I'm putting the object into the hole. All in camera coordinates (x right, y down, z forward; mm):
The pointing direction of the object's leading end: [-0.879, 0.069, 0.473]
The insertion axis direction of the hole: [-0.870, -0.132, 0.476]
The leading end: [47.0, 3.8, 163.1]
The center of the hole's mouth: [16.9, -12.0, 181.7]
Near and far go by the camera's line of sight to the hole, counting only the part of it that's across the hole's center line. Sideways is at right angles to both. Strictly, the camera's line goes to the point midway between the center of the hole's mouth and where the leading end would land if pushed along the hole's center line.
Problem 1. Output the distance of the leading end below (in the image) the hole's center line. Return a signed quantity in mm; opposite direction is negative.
11
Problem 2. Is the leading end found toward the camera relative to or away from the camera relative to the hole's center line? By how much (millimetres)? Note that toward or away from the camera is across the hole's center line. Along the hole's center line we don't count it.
toward, 2 mm
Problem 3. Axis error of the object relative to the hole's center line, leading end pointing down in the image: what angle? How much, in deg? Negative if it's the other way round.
12
